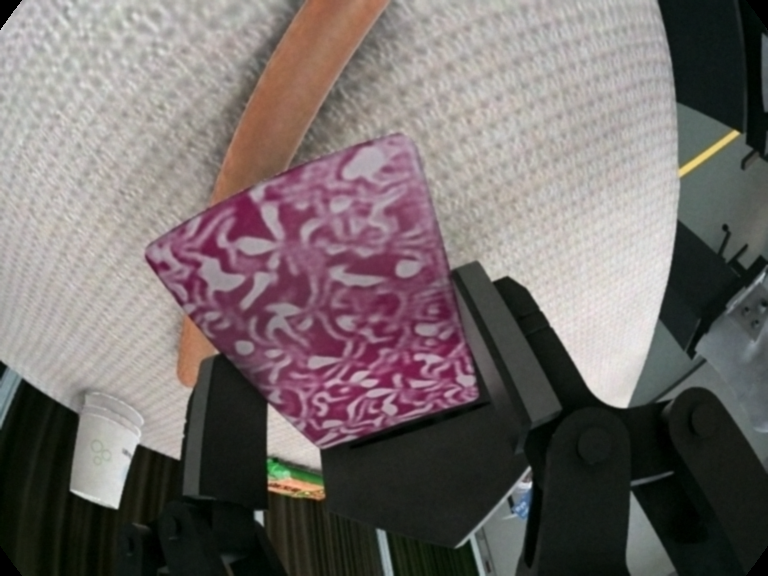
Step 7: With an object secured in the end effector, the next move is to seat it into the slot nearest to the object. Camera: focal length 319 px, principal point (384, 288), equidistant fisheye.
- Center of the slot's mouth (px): (418, 425)
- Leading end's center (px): (398, 426)
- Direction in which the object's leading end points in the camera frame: [0.34, 0.73, 0.59]
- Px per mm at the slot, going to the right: 2.5
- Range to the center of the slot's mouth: 12.9 cm
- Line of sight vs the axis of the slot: 23°
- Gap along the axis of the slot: 17.8 mm
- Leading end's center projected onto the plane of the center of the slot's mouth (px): (411, 440)
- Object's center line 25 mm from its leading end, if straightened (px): (374, 396)
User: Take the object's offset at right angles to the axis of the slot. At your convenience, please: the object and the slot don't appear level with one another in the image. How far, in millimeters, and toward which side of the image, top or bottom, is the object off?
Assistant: Toward the bottom, 5.9 mm
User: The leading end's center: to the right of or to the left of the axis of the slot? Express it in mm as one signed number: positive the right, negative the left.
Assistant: -3.0
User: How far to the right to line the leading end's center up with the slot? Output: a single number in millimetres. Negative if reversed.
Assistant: 3.0
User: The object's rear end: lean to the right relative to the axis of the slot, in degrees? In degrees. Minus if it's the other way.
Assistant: -2
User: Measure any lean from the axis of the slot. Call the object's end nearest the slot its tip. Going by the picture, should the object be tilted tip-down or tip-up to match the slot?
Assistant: tip-up
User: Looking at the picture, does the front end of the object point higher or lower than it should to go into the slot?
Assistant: lower
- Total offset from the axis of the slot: 6.6 mm
